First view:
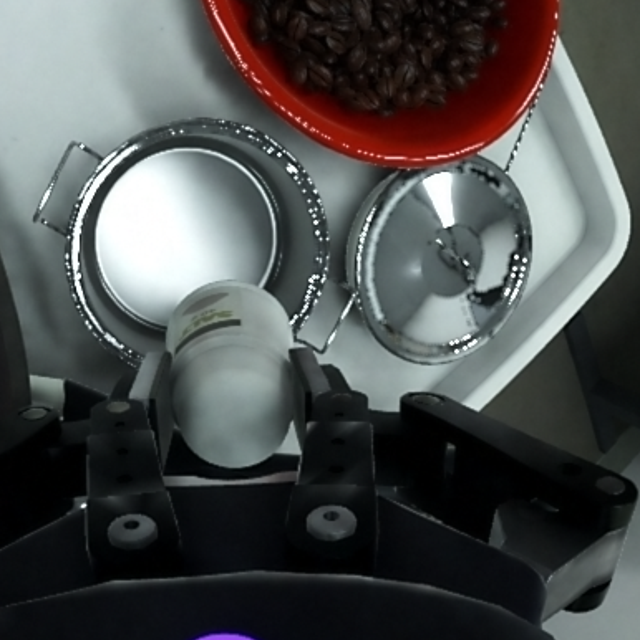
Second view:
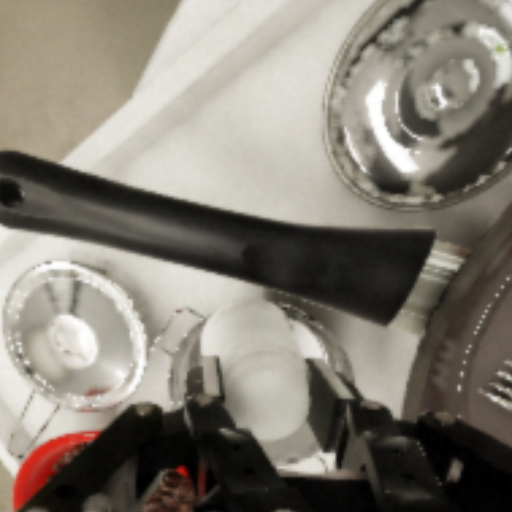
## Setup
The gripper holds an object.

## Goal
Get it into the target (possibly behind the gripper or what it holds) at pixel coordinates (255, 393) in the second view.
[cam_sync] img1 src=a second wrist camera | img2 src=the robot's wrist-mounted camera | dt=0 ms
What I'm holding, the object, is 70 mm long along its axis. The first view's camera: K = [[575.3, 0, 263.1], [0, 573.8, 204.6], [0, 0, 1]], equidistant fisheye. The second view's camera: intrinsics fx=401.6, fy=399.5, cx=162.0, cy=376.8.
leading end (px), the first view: (229, 340)
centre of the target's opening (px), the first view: (203, 255)
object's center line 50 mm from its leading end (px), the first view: (233, 396)
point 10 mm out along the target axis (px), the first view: (209, 261)
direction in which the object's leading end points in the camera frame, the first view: [-0.08, -0.09, 0.99]
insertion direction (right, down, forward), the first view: [-0.29, -0.10, 0.95]
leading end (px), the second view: (246, 342)
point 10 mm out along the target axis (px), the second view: (253, 401)
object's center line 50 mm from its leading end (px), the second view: (261, 386)
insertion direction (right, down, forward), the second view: [0.28, -0.40, 0.87]
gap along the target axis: 7 mm
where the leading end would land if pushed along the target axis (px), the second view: (247, 338)
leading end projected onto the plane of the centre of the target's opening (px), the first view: (225, 334)

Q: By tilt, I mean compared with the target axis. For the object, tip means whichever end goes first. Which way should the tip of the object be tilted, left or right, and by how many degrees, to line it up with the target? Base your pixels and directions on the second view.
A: Right, 13 degrees

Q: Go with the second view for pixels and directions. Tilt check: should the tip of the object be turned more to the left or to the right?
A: right

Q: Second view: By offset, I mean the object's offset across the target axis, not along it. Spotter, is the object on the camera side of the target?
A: Yes

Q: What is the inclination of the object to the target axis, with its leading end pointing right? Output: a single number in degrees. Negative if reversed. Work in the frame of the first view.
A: 13

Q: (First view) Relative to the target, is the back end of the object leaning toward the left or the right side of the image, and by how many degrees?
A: Toward the left side, 13 degrees
